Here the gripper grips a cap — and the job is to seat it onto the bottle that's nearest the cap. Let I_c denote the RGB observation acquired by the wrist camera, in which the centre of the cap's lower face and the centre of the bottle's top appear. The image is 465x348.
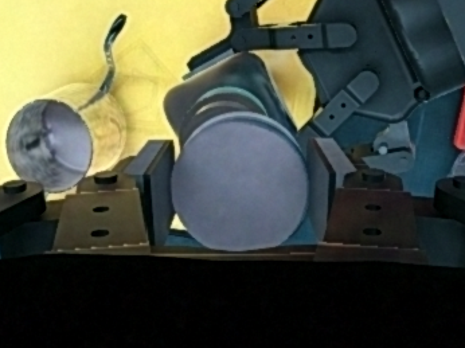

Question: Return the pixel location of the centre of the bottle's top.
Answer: x=223, y=149
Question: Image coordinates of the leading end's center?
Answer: x=241, y=174
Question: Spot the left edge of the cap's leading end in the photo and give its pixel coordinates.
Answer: x=177, y=174
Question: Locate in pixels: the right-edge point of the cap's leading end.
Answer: x=305, y=174
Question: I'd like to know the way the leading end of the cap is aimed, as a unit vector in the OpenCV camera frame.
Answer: [0.00, -0.18, 0.98]
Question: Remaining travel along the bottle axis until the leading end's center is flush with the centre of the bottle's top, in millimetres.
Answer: Can't tell exactly from nearly end-on: roughly 14 to 33 mm. A side view would settle it.
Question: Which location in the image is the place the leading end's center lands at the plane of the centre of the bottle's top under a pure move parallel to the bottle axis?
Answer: x=243, y=156
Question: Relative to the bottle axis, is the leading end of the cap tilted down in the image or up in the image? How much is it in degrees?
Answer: Down, 2°
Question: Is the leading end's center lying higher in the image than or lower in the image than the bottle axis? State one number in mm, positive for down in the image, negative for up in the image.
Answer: 2.5
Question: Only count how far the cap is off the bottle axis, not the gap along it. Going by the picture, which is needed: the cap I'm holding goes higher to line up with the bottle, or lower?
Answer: higher
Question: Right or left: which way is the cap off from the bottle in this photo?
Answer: It's off to the right.
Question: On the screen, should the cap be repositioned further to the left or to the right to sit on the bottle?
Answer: It should be repositioned further to the left.
